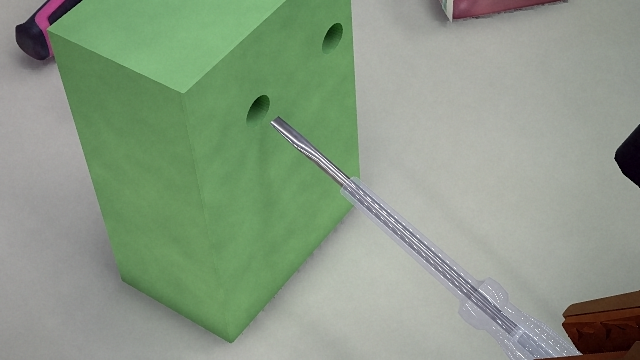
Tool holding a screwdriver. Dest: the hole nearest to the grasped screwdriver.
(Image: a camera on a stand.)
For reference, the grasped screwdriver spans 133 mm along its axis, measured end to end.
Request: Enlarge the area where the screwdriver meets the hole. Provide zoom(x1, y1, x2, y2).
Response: zoom(190, 30, 380, 220)
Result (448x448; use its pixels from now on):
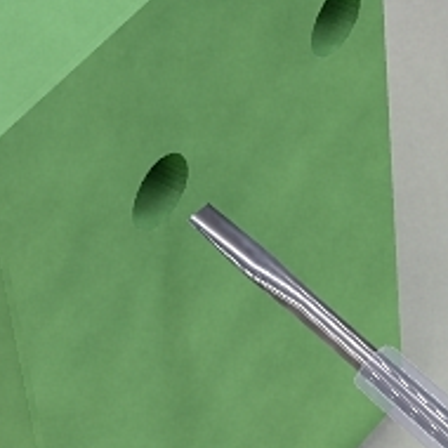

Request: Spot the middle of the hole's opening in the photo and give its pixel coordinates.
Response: (160, 193)

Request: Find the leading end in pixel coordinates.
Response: (198, 211)

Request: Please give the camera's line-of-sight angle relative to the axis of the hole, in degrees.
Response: 60 degrees

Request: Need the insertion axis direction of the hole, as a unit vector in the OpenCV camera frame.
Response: [-0.81, -0.39, 0.43]

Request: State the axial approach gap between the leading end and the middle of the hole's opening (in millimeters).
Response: 5 mm

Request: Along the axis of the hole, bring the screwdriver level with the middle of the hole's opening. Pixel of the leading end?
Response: (159, 193)

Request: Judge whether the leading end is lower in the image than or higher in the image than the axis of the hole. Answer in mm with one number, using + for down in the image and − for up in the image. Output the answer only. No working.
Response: 0

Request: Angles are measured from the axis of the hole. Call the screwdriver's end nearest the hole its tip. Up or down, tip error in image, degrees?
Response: Up 16°

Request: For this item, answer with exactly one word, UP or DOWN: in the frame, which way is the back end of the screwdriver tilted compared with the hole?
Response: DOWN

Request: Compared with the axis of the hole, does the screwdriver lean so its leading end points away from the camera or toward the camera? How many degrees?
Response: toward, 15 degrees

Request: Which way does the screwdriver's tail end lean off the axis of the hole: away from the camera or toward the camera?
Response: away
